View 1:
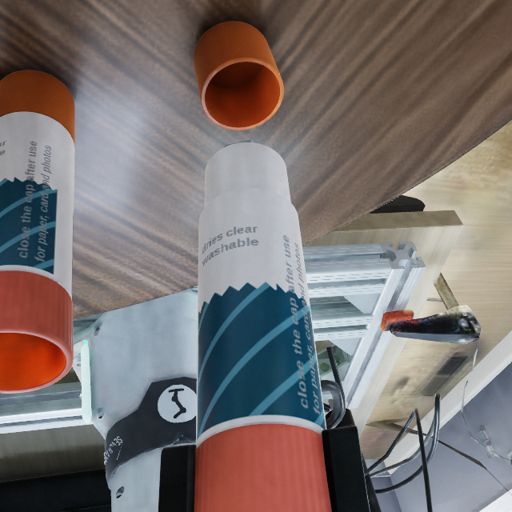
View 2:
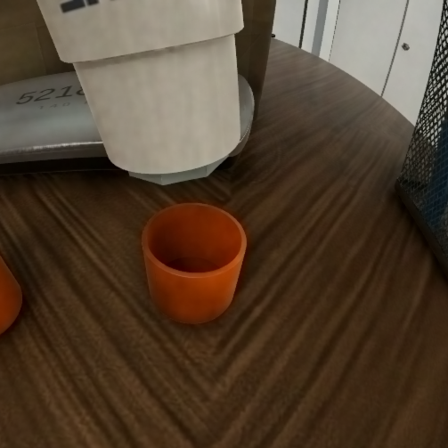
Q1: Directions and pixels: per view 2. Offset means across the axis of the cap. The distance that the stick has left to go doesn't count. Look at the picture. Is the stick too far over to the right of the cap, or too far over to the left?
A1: left
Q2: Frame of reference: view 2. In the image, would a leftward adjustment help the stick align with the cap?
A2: No
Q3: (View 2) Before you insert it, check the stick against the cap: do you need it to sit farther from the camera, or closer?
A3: Farther
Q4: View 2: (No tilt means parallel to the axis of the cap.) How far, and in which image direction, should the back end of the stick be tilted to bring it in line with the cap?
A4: 8° to the right
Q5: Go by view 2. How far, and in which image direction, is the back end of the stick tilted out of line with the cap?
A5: 8° to the left
